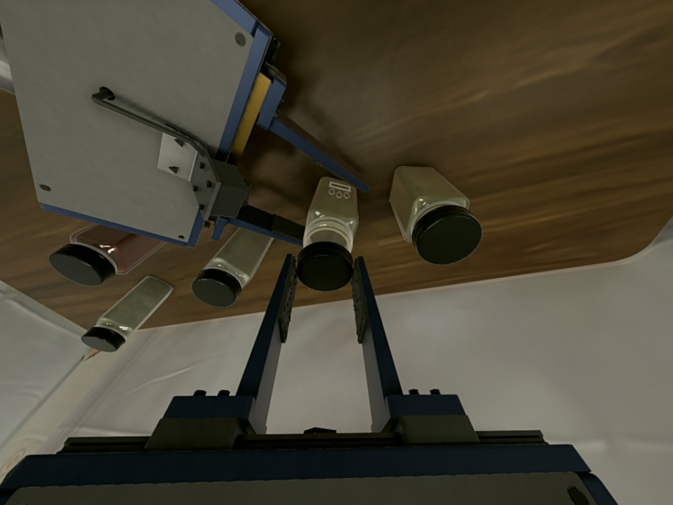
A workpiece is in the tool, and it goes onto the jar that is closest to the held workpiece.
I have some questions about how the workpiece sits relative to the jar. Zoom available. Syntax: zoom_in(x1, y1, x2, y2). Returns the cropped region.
zoom_in(260, 200, 370, 310)
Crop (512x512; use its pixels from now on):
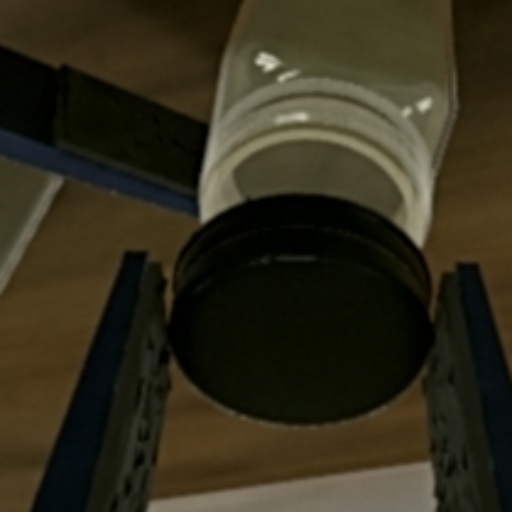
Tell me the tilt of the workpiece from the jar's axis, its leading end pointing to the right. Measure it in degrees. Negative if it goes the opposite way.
-4
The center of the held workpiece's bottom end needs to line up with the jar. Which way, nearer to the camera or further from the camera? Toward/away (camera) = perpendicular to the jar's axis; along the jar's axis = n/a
nearer
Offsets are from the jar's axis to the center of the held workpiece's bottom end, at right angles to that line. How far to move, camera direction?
9 mm toward the camera.
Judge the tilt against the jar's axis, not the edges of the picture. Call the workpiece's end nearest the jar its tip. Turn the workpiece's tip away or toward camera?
away
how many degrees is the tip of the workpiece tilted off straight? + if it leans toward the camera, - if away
+5°
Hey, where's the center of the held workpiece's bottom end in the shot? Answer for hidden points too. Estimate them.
(302, 290)
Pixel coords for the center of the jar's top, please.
(311, 225)
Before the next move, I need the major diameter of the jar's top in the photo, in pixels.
225
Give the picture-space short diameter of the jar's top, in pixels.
181
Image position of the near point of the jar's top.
(326, 128)
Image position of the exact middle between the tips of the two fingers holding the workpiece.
(300, 326)
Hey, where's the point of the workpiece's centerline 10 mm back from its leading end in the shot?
(300, 336)
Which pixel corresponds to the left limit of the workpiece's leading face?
(172, 277)
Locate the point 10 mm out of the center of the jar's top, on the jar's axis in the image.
(305, 264)
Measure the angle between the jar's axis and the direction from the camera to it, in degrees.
36
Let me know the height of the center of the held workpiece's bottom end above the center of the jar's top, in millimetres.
5
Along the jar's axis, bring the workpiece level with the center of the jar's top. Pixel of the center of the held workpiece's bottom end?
(306, 269)
